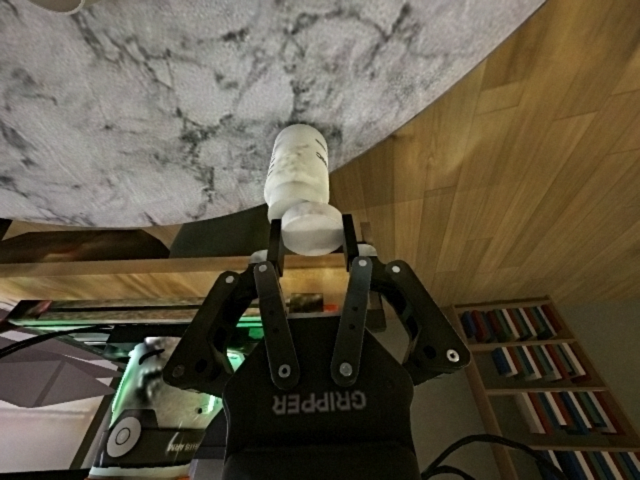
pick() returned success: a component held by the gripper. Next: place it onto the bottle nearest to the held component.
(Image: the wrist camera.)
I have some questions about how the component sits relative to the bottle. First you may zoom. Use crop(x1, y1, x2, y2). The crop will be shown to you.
crop(260, 150, 430, 320)
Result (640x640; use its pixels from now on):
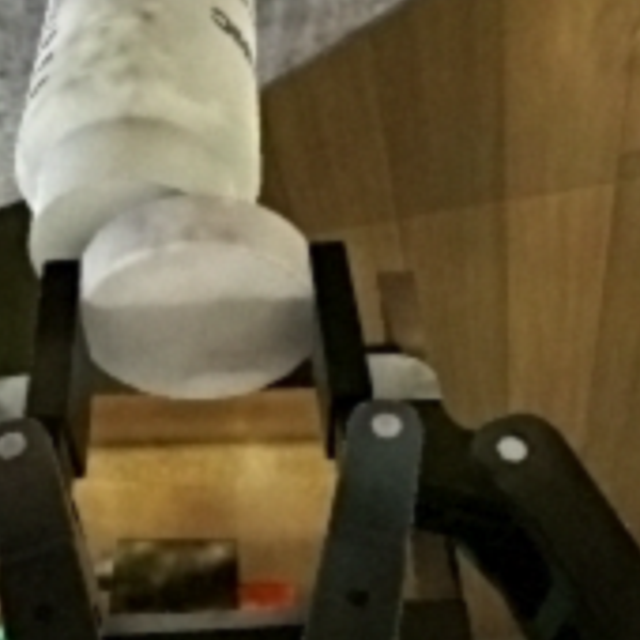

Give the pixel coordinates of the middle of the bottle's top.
(132, 257)

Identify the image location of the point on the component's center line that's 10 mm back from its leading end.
(199, 320)

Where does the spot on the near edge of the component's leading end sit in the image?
(207, 193)

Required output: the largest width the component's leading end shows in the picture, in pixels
236 px

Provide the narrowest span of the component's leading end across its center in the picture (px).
160 px

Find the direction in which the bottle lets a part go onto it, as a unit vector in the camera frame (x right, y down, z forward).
[0.00, -0.79, 0.62]

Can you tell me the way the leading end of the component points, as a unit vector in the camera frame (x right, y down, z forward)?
[-0.03, -0.78, 0.62]

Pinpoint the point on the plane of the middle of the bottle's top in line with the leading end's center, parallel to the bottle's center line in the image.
(199, 271)

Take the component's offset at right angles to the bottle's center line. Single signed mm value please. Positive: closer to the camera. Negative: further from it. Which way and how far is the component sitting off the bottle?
-3.0

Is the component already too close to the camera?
No
